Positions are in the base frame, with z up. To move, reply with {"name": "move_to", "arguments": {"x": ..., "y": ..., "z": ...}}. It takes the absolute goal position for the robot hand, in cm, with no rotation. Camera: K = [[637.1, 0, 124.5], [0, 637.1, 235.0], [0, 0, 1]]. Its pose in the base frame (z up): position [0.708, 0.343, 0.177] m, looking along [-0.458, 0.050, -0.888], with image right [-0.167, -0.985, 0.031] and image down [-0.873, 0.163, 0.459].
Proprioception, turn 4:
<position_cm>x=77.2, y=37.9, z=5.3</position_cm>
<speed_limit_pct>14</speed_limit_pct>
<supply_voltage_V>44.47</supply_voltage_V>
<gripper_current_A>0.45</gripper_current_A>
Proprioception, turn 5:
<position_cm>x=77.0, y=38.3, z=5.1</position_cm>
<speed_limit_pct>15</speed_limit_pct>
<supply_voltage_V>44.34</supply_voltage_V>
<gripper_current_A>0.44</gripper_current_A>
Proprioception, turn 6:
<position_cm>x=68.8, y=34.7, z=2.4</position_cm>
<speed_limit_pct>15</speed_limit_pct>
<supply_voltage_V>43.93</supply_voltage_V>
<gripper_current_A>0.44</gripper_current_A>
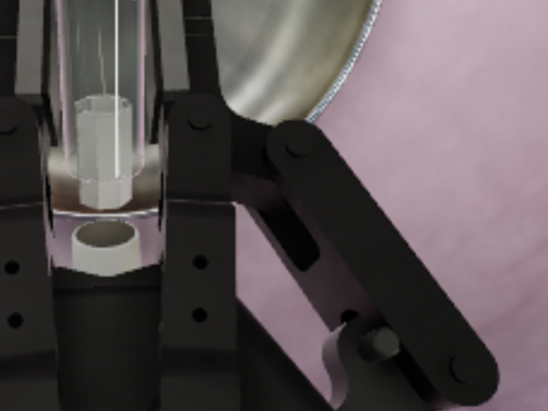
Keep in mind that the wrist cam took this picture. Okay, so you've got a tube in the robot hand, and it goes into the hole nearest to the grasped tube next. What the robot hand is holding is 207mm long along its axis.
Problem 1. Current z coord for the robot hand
2.4
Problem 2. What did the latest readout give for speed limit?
15%
